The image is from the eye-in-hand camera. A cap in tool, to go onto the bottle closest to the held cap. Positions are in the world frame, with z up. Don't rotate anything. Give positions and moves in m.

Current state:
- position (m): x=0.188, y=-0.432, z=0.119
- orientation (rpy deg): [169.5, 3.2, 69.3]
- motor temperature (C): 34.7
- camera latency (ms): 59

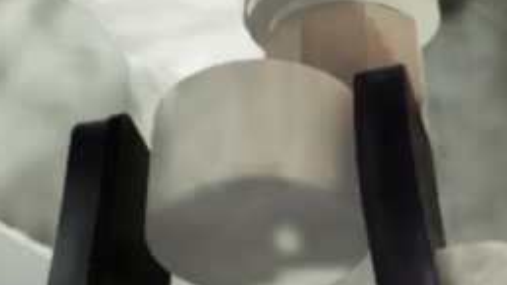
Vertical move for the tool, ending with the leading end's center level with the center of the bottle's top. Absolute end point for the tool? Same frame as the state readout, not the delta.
x=0.188, y=-0.432, z=0.115
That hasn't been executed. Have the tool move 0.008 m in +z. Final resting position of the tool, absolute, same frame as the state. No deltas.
x=0.188, y=-0.432, z=0.127
